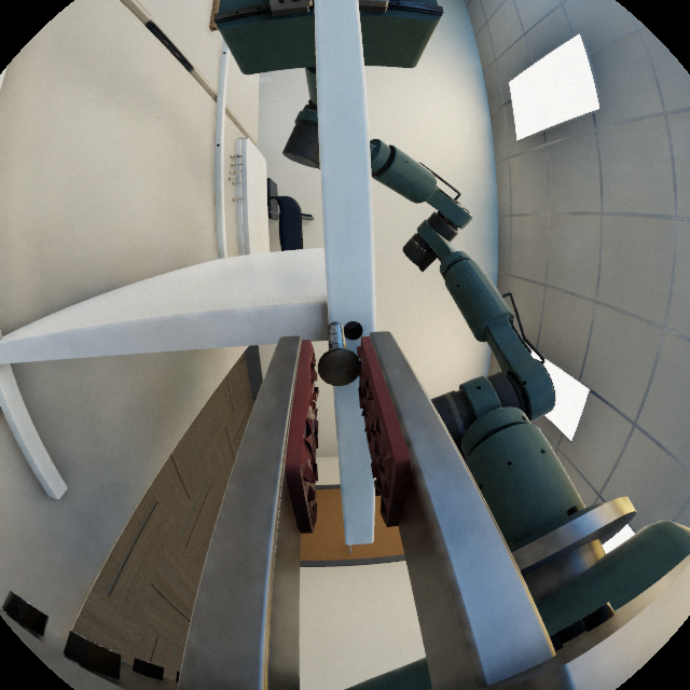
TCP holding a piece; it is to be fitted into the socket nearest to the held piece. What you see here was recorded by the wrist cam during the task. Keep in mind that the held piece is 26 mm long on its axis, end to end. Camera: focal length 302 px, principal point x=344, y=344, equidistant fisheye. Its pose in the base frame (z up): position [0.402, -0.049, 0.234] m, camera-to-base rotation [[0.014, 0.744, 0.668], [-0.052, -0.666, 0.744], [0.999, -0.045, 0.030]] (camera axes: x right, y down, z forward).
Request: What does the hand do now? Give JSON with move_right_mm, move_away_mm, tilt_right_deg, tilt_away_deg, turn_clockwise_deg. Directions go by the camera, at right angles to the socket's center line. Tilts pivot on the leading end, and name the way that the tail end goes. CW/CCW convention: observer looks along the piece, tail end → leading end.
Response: {"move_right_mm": 5.4, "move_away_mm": 2.2, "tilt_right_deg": -1, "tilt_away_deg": -5, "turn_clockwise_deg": 0}
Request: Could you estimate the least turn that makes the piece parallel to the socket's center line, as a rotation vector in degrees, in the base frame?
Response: [1, 0, -5]
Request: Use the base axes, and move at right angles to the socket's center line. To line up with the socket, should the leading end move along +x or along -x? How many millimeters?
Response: 1.6 mm +x
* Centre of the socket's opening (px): x=353, y=330
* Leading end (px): x=335, y=327
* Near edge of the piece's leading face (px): x=334, y=320
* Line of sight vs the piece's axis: 22 deg
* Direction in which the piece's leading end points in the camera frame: [-0.06, -0.42, 0.90]
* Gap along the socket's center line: 1.6 mm
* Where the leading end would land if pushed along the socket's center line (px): x=335, y=326
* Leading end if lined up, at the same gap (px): x=353, y=332
